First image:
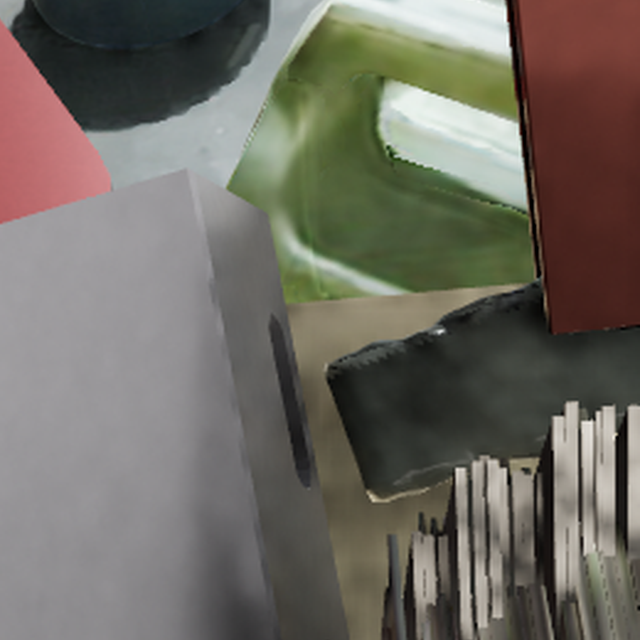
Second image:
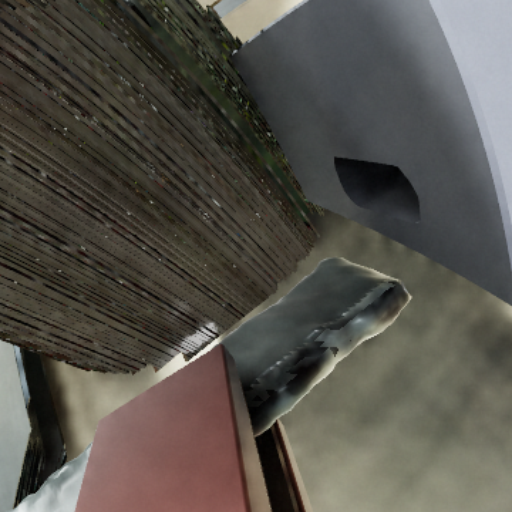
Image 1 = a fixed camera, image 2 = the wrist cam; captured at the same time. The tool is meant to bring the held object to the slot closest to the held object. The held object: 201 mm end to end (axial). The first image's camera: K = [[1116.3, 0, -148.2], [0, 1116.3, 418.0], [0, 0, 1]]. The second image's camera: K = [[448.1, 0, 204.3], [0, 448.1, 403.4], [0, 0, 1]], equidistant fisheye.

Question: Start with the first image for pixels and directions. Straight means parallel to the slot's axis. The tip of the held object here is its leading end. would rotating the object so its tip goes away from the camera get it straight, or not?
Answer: yes
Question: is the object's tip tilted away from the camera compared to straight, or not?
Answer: no
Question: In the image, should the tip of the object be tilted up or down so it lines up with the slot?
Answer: up
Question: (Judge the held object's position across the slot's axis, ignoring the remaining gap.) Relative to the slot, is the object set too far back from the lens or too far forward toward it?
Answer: Too far back from the lens, 15.8 mm.
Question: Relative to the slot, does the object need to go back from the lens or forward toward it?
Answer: Forward toward the lens, 15.8 mm.
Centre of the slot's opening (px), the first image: (290, 400)
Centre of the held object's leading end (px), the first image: (344, 434)
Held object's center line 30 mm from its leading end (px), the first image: (576, 359)
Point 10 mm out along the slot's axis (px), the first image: (369, 386)
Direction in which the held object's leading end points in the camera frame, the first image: [-0.82, 0.34, 0.47]
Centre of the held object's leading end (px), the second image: (373, 275)
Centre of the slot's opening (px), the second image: (373, 188)
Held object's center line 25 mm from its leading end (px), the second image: (258, 365)
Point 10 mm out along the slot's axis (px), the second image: (316, 218)
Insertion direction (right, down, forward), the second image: [0.86, -0.49, -0.17]
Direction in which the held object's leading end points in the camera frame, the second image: [0.79, -0.62, -0.06]
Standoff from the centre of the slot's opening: 3.2 mm
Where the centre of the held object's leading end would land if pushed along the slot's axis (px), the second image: (388, 267)
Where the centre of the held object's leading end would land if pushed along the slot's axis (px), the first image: (321, 438)
